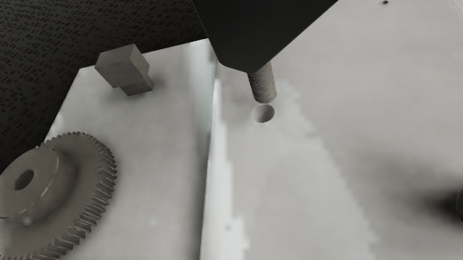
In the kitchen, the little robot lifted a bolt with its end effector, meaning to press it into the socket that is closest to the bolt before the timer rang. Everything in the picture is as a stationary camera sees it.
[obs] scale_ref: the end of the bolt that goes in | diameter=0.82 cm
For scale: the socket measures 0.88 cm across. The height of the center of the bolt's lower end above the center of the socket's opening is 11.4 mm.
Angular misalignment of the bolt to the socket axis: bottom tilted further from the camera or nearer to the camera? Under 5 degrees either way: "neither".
neither

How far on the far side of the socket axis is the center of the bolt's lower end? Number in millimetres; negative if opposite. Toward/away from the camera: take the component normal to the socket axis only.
-2

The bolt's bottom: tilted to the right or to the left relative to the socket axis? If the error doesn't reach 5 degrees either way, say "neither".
neither

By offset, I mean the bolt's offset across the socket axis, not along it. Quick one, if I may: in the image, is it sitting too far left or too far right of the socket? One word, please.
right
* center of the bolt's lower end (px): (265, 95)
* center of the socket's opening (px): (263, 113)
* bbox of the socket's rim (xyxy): [252, 104, 274, 122]
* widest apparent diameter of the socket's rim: 23 px
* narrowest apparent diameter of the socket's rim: 17 px
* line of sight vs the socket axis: 39 degrees
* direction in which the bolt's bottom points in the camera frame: [0.26, 0.56, 0.79]
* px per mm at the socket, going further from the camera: 2.0
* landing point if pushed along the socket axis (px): (270, 114)
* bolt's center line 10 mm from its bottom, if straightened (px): (259, 76)
